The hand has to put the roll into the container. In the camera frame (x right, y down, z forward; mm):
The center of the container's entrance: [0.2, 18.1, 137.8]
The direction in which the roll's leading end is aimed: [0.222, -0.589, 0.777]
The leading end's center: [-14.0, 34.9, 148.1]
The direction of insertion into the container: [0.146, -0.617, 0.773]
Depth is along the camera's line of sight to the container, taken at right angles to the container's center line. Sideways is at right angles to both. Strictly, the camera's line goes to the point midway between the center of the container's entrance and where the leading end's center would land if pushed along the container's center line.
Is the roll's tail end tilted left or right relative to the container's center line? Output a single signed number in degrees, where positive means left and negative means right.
5
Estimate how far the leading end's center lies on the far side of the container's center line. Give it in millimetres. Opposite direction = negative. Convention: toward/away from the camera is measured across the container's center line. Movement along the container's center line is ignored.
22
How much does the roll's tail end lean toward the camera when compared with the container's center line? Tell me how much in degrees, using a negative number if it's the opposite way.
1
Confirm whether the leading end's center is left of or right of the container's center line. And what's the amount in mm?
Left, 10 mm
